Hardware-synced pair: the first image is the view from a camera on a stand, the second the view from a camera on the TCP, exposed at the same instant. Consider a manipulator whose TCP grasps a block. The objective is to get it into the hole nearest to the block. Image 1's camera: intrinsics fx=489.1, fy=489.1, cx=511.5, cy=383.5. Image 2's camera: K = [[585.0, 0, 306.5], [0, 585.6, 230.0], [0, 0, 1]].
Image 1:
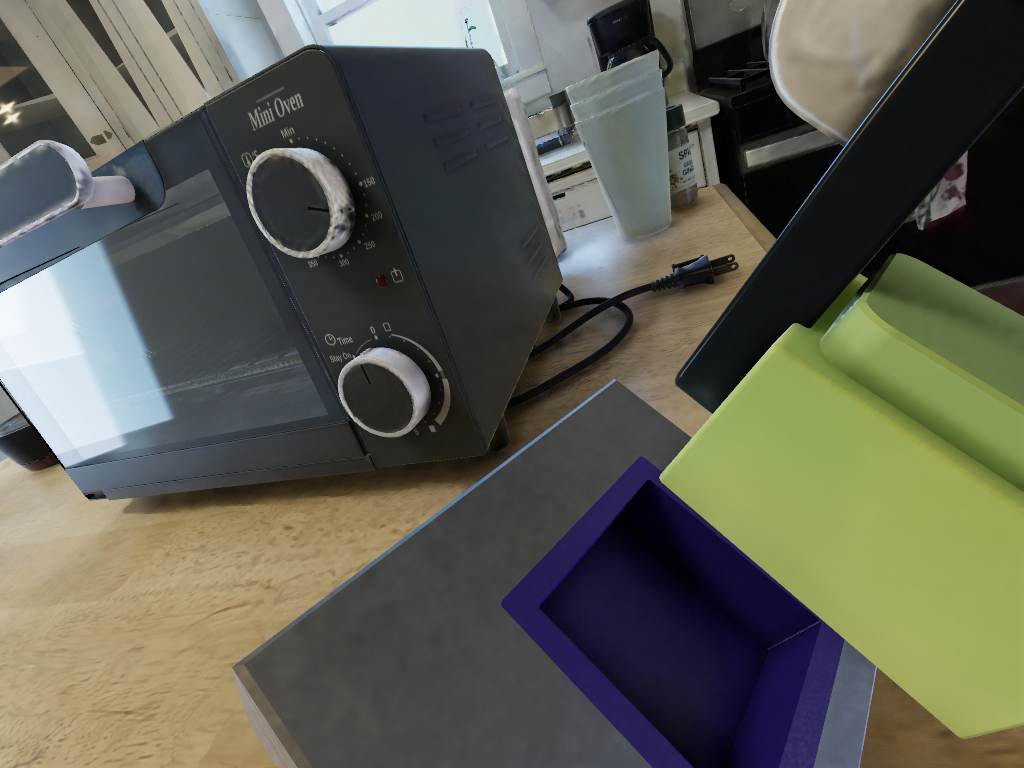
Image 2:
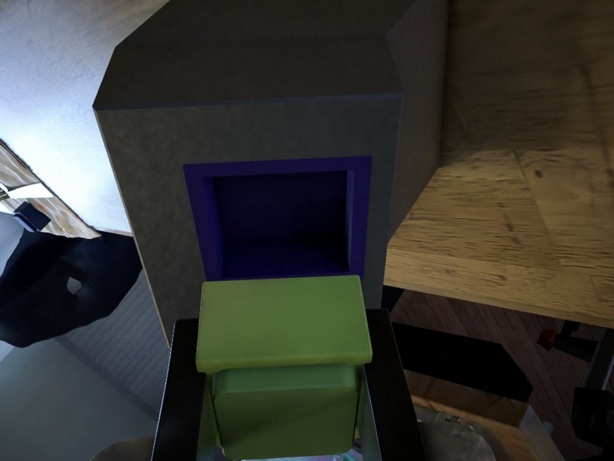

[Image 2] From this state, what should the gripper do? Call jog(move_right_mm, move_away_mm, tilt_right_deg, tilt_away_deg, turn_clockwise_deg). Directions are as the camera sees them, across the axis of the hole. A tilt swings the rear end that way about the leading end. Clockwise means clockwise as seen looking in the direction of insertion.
jog(0.4, 0.1, -1, 1, -1)
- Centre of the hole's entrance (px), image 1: [690, 614]
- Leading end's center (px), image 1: [827, 507]
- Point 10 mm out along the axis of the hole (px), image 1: [726, 587]
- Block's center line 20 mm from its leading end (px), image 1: [988, 388]
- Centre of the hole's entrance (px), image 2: [282, 228]
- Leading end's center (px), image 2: [283, 326]
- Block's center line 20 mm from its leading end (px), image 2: [286, 408]
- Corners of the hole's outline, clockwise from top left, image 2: [202, 177], [354, 169], [349, 271], [220, 278]
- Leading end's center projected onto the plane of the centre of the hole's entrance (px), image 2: [280, 228]
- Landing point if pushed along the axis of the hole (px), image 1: [688, 611]
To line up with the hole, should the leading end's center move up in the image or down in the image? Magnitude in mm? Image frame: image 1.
0 mm
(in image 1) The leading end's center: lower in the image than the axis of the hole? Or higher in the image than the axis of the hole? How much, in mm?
0 mm
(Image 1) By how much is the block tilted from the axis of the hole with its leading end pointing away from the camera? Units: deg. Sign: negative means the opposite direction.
-1
